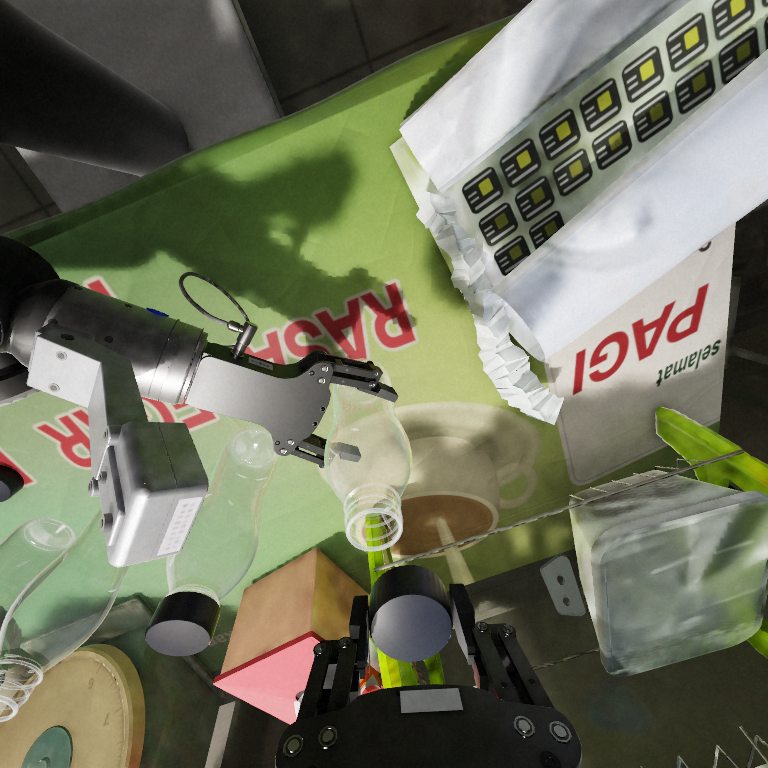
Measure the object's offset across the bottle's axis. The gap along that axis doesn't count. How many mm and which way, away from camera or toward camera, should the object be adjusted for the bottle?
17 mm toward the camera.

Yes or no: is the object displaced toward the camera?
No

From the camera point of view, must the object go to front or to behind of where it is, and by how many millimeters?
To front, 17 mm

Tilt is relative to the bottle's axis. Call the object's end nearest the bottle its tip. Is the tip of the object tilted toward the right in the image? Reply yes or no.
yes

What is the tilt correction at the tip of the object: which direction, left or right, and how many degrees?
Left, 3°

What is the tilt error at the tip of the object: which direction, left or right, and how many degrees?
Right, 3°

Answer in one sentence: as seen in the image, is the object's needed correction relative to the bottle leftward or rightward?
Its needed correction is leftward.

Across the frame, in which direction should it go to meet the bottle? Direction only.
left

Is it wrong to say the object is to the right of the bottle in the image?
No

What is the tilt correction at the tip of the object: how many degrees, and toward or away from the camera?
13° toward the camera

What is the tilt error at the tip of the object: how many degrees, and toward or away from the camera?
13° away from the camera
